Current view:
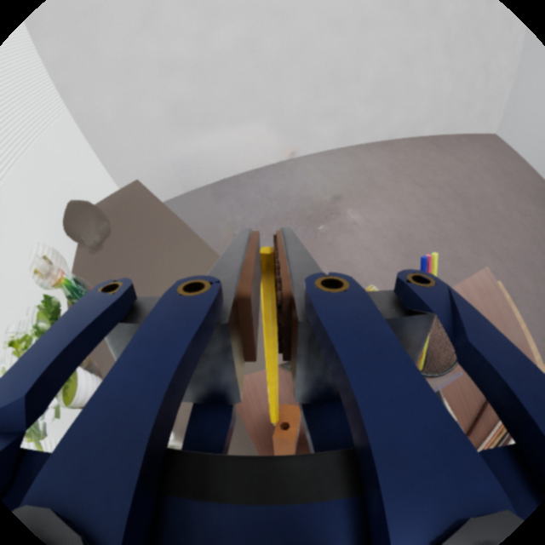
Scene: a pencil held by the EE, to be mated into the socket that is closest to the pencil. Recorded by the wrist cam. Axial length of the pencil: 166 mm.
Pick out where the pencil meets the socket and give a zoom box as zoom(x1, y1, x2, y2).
zoom(220, 380, 320, 480)
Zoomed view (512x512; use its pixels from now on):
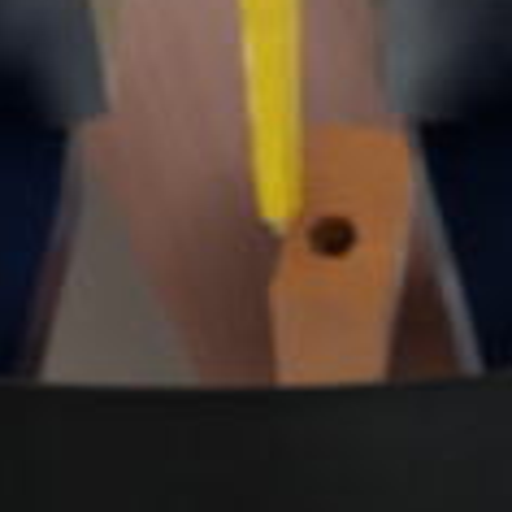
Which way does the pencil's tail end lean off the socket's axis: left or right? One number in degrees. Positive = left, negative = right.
-1
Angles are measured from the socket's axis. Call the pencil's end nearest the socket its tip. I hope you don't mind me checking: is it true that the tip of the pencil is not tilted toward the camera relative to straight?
Yes
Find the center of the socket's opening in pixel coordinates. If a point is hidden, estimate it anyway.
x=332, y=236
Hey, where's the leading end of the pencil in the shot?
x=279, y=231
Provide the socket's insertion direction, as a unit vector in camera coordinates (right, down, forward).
[0.04, 0.90, 0.44]
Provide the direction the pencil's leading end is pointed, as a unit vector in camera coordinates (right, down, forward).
[0.03, 0.86, 0.51]
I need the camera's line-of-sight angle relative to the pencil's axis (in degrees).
24 degrees
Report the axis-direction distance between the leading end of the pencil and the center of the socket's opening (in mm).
2.1 mm
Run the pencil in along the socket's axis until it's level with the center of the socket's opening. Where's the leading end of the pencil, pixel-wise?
x=280, y=236
